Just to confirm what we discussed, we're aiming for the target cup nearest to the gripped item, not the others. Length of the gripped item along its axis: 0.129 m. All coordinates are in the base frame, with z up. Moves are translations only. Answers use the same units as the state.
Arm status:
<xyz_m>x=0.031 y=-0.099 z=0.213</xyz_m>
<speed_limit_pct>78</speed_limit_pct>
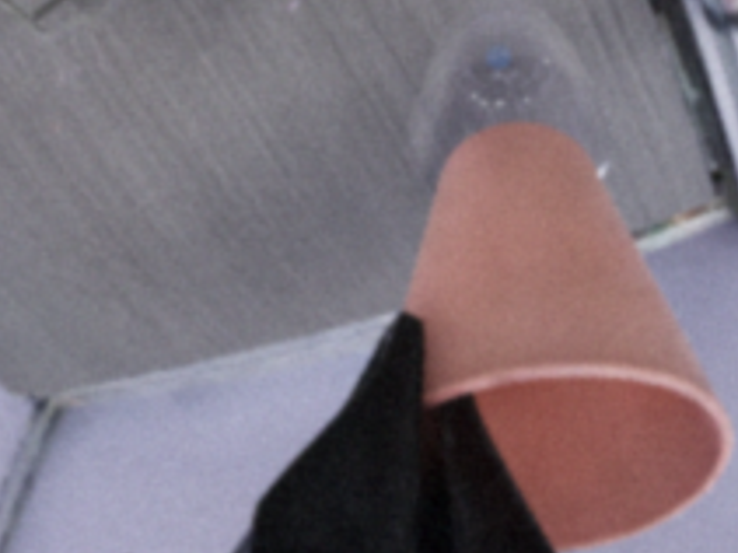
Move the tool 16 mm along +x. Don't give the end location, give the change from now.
x=0.016 y=0.000 z=0.000
